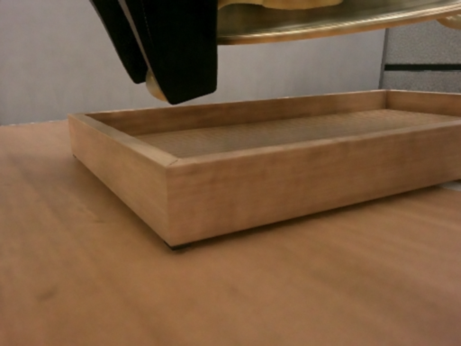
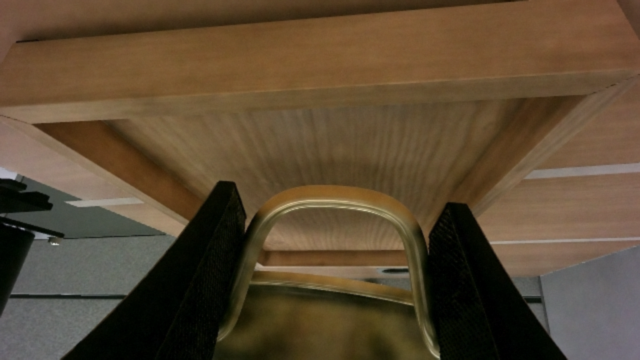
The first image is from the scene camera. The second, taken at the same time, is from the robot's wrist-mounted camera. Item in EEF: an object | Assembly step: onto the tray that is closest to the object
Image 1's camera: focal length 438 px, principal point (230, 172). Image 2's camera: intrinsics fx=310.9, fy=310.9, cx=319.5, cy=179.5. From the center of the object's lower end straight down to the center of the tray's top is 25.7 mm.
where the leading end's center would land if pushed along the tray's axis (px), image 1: (332, 107)
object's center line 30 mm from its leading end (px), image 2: (322, 335)
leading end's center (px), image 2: (327, 278)
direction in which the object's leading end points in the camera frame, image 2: [0.11, -0.82, 0.56]
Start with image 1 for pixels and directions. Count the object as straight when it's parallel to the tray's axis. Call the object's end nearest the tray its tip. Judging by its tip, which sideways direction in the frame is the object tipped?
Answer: Right
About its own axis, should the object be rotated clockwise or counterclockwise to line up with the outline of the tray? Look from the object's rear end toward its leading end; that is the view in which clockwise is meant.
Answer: counterclockwise
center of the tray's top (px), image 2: (325, 234)
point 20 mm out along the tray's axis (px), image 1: (333, 71)
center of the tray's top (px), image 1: (331, 108)
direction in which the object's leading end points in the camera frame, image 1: [0.14, 0.91, 0.39]
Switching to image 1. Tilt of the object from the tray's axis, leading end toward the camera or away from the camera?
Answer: away
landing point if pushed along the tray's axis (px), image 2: (328, 234)
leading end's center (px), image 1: (334, 60)
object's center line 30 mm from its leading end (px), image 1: (331, 2)
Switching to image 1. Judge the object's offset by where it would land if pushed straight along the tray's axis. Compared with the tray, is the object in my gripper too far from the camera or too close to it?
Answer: It's too far from the camera.
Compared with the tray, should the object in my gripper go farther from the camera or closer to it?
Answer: It should go closer to the camera.
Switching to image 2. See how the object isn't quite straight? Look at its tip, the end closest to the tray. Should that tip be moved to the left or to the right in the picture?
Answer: Left
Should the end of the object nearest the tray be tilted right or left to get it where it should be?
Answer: left
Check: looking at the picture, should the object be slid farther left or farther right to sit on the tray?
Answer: Farther left
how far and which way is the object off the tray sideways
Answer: 1 mm right
